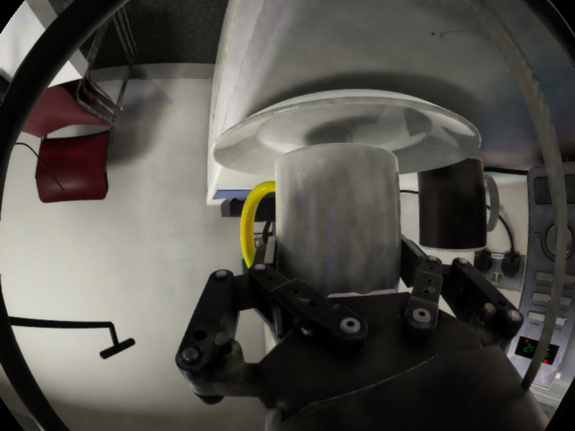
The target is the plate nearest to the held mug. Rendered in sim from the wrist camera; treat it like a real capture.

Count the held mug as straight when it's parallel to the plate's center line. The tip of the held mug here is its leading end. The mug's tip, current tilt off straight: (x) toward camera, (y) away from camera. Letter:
y
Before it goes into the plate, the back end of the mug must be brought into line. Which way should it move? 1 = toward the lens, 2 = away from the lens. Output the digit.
2
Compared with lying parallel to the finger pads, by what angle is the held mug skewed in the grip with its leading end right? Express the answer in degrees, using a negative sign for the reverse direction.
0
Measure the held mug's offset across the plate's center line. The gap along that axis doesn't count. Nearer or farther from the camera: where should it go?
farther
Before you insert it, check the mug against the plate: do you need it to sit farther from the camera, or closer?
Farther
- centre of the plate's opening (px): (346, 160)
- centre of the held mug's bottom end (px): (336, 161)
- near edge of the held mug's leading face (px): (333, 141)
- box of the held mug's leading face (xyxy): [276, 141, 395, 173]
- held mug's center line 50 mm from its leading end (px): (338, 236)
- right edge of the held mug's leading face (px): (395, 159)
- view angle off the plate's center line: 77°
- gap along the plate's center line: 3.8 mm
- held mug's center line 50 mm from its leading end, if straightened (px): (338, 236)
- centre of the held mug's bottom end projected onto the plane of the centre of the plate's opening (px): (335, 155)
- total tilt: 2°
